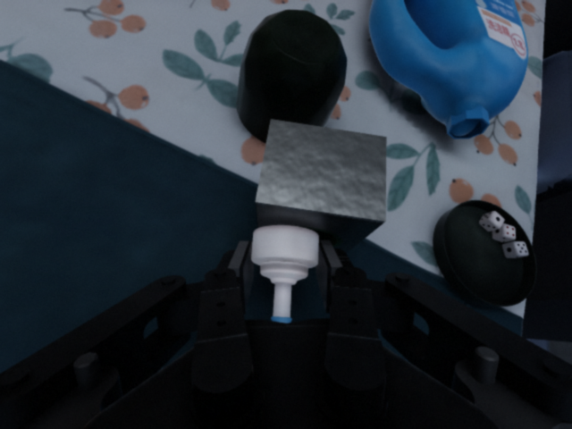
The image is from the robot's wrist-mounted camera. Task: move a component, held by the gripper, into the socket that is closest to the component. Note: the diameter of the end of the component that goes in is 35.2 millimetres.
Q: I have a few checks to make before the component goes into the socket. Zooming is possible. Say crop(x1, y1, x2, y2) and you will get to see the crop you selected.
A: crop(190, 180, 360, 350)
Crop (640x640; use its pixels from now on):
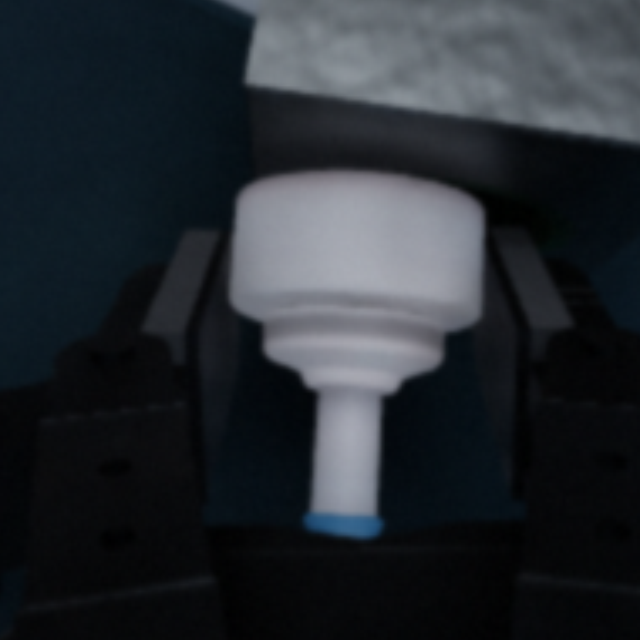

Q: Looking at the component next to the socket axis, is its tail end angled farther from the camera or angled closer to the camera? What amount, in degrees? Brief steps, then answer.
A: If it were straight, the component would be seen about 74° from end-on
It's seen about 74° from end-on
Its tail end leans 74 - 74 = 0°
Answer: 0°

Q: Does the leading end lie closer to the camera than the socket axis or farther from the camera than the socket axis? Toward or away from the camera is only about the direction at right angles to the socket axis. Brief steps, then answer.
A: Leading end at (360, 207), socket at (430, 220)
Gap along the axis ≈ 2.0 mm
Pushed straight in, it lands at (362, 193)
Its miss has a component of 18.2 px closer to the camera
Scale that way ≈ 1.95 px/mm
Offset = 18.2 / 1.95 = 9.3 mm
Answer: closer

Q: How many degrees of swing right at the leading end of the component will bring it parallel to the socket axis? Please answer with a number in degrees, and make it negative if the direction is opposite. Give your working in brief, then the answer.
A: Leading end at (360, 207)
30 mm back along its center line: (349, 422)
If it were straight, that would be at (330, 421)
The difference has a component of 18.8 px right
At about 7.52 px/mm, that's 18.8 / 7.52 = 2.5 mm
Its tail end leans asin(2.5 / 30) = 5° that way, so its leading end points left
Answer: 5
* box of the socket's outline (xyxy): [308, 179, 554, 254]
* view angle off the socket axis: 74°
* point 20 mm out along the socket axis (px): (415, 352)
